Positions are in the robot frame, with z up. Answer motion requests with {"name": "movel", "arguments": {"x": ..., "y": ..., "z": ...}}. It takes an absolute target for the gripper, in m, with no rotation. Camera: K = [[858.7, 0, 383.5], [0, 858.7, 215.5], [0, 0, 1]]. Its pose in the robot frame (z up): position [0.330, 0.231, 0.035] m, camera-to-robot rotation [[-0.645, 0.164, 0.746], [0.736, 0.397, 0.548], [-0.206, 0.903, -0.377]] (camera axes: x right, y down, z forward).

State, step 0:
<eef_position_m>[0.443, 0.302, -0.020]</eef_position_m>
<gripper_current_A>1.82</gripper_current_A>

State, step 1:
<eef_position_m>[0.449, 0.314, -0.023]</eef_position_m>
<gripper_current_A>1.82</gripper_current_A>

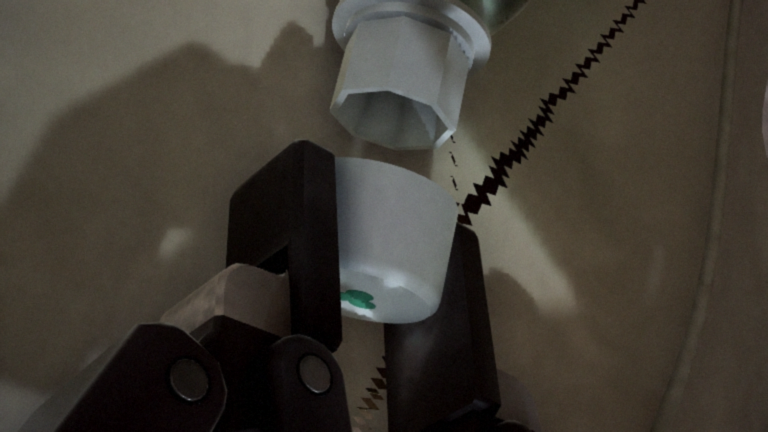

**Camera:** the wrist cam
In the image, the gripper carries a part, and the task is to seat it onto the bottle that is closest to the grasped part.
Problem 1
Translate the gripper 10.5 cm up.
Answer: {"name": "movel", "arguments": {"x": 0.449, "y": 0.314, "z": 0.082}}
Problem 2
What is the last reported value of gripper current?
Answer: 1.82 A
